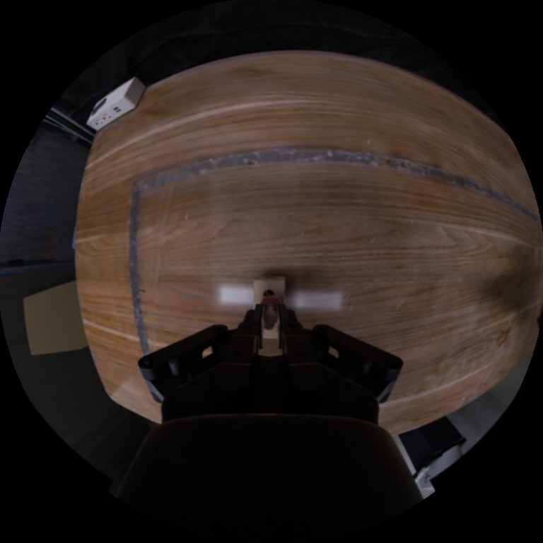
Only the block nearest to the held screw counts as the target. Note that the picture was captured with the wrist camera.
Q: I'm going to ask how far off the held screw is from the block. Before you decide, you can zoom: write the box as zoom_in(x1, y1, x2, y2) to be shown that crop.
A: zoom_in(210, 230, 340, 360)
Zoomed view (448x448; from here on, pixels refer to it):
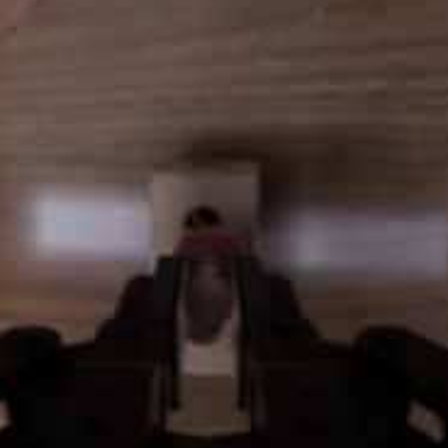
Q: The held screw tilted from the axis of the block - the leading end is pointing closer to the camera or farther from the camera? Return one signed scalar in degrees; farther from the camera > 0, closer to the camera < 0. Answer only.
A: 4
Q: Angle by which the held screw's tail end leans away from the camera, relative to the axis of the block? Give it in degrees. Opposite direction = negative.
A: -4
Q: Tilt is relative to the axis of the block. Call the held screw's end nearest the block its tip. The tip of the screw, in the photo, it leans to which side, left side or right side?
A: left
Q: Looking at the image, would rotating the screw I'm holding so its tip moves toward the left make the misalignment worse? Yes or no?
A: Yes
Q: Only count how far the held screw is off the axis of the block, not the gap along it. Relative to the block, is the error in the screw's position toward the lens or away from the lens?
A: Toward the lens
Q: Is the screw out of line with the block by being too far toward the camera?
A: Yes
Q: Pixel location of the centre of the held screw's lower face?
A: (209,268)
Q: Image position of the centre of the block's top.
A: (202,278)
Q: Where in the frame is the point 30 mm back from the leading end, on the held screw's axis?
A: (208,299)
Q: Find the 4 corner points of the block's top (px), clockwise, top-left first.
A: (149,171), (256,172), (253,377), (153,373)
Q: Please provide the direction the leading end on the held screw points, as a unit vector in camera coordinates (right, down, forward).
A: [0.00, -0.06, 1.00]
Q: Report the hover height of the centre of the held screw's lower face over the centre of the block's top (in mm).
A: 2.9 mm
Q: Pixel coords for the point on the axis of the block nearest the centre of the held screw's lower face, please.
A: (201,281)
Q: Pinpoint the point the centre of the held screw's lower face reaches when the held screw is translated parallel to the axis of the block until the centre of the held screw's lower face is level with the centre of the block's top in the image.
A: (210,265)
